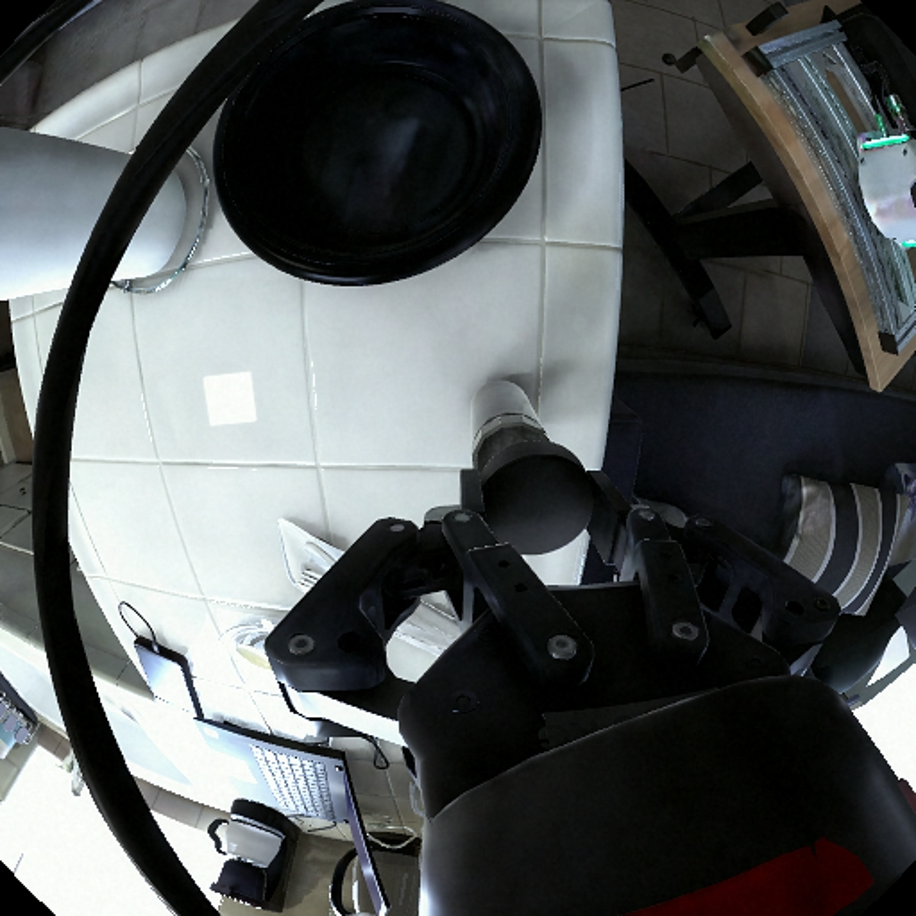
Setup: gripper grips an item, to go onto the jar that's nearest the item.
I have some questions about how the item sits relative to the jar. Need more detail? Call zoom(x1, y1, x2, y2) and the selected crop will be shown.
zoom(420, 380, 640, 600)
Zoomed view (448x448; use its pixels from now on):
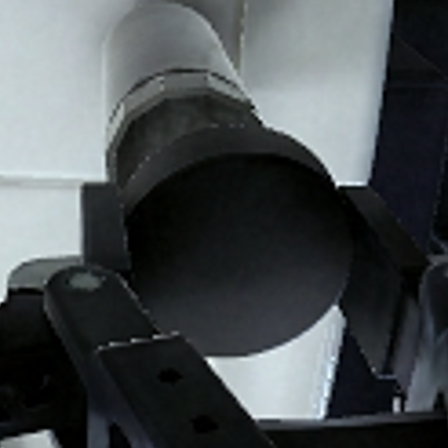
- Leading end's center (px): (227, 229)
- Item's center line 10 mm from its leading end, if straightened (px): (235, 254)
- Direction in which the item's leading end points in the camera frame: [0.00, -0.46, 0.89]
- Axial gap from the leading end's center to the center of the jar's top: 33.1 mm
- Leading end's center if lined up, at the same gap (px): (208, 236)
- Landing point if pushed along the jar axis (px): (207, 161)
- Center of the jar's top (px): (190, 167)

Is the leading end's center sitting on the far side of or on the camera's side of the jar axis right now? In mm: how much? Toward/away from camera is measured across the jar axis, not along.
Camera's side, 0.3 mm

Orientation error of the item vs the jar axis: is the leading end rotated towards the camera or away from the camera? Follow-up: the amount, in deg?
Towards, 4°

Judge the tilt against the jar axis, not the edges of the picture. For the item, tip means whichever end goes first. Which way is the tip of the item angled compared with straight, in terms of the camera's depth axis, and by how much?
Toward the camera, 4°
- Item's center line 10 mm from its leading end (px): (235, 257)
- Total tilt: 4°
